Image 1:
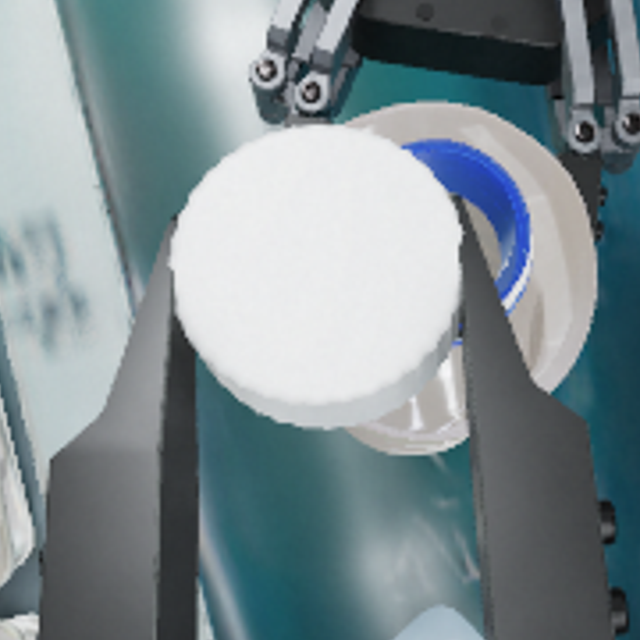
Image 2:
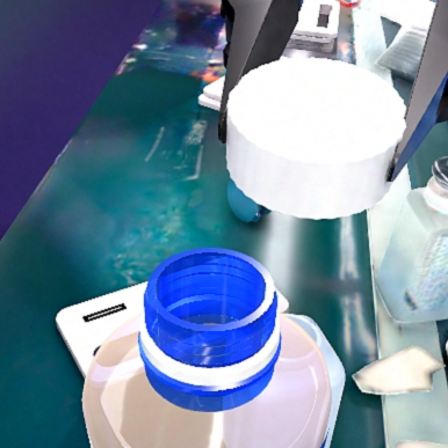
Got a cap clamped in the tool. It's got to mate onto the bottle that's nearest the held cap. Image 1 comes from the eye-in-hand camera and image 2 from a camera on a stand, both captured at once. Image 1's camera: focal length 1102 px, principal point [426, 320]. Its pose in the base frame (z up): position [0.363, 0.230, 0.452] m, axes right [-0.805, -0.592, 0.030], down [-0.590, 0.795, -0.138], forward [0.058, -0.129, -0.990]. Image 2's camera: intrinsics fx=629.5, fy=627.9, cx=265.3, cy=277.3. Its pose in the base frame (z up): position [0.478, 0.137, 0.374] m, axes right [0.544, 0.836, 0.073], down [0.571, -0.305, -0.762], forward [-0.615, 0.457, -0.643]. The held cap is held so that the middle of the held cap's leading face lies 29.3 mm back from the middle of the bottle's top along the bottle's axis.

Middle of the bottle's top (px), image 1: [436, 227]
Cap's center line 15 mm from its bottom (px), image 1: [317, 257]
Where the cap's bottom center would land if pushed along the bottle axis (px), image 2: [296, 266]
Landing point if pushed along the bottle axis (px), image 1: [338, 324]
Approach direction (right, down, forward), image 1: [-0.03, 0.14, 0.99]
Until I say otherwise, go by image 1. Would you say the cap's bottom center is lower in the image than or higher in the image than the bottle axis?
Lower
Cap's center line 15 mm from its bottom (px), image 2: [318, 102]
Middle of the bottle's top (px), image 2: [211, 286]
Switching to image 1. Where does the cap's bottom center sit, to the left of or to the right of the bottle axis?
Left
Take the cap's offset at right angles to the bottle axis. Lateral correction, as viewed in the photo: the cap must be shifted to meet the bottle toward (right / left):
Right
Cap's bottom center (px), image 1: [327, 294]
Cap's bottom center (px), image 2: [310, 162]
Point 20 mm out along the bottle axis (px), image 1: [442, 197]
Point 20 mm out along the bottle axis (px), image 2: [213, 216]
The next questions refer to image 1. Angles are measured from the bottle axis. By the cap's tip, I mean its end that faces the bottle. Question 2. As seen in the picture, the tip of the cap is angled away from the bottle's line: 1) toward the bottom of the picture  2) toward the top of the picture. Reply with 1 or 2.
1
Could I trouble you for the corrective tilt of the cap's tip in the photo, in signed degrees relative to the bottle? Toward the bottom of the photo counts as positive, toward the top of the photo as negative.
-8°
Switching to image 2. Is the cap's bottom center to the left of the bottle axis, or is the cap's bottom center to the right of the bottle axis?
Right
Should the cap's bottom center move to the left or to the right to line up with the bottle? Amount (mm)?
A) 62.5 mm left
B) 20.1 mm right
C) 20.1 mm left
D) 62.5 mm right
C
